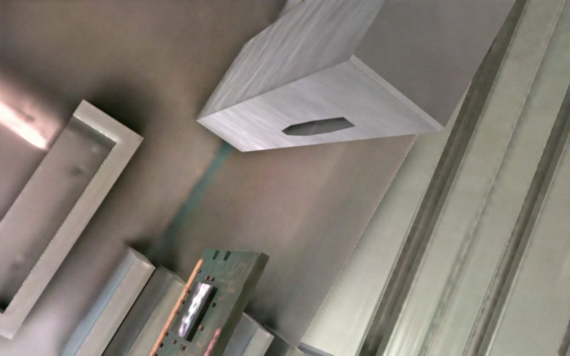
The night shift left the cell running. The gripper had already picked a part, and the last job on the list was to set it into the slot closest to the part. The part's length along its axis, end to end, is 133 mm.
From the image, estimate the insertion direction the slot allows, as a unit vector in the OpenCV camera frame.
[0.51, -0.84, 0.17]
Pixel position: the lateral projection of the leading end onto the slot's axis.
[235, 254]
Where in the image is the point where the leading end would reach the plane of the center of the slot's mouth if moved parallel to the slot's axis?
[312, 120]
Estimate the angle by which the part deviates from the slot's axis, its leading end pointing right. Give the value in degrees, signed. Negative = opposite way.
-4
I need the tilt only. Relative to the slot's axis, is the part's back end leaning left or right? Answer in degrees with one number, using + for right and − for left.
+4
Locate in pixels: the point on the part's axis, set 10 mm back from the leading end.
[205, 304]
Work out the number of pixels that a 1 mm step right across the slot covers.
5.3
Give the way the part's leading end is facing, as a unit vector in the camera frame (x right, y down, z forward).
[0.43, -0.86, 0.28]
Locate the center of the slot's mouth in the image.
[312, 128]
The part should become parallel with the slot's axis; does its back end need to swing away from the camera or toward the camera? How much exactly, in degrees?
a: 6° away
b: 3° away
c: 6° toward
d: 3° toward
a
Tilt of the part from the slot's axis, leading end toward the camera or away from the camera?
away
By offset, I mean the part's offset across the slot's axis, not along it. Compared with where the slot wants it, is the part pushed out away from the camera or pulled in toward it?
Pulled in
